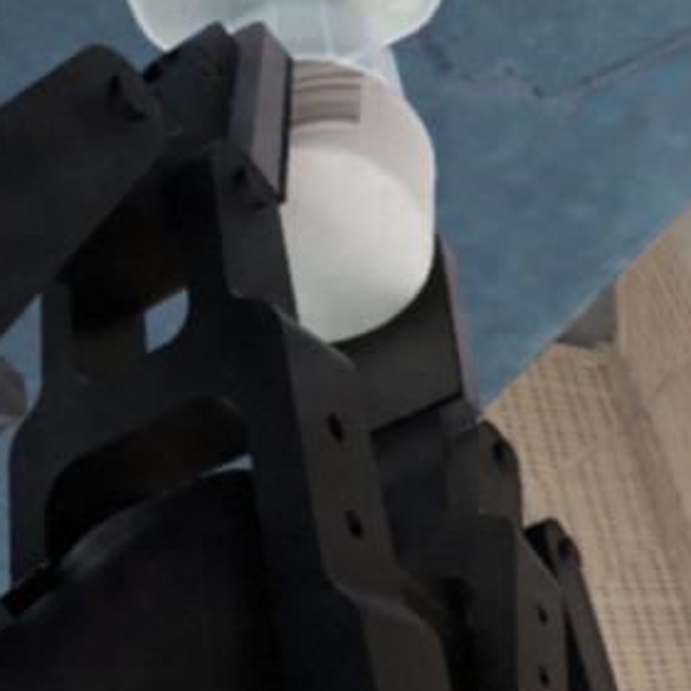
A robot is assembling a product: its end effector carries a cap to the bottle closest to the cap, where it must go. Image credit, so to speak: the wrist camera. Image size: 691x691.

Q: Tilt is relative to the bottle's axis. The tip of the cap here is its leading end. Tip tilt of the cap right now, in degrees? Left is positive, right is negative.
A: -9°
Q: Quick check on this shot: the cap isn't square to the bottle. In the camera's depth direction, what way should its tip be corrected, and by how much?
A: Toward the camera, 5°
